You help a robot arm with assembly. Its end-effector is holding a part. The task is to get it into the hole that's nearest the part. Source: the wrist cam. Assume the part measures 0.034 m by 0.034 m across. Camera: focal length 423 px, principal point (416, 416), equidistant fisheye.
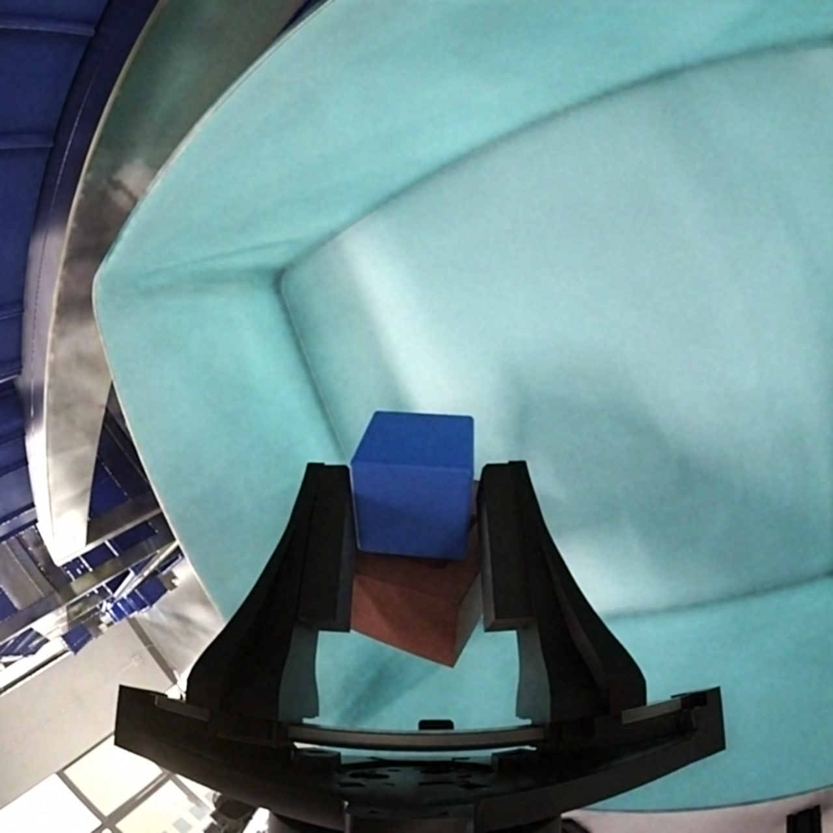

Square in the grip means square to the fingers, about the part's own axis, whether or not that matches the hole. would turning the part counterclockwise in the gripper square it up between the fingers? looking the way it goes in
yes

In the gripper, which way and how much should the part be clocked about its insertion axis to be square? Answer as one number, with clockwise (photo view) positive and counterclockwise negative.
-6.1°

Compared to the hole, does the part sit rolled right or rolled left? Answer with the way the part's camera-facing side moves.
right

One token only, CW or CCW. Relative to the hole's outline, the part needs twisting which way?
CW

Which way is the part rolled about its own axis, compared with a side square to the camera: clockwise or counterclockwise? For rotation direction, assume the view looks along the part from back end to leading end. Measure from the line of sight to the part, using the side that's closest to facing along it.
clockwise

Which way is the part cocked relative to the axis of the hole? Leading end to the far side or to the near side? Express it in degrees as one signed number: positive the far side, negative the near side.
7.7

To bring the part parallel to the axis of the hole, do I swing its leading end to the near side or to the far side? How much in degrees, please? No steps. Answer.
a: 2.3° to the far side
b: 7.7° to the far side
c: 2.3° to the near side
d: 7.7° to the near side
d

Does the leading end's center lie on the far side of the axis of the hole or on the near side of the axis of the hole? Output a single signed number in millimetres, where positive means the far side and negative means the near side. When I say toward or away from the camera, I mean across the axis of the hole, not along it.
-10.4

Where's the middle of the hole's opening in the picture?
(416, 528)

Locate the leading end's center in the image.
(417, 522)

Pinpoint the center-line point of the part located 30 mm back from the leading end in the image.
(417, 447)

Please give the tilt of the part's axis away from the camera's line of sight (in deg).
49.2°

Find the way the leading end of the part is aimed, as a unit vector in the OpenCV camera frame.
[0.00, 0.90, 0.44]

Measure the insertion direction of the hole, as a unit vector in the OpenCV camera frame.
[0.00, 0.95, 0.32]

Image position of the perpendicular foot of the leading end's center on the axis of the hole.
(417, 507)

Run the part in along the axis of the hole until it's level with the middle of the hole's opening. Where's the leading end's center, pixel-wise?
(417, 544)
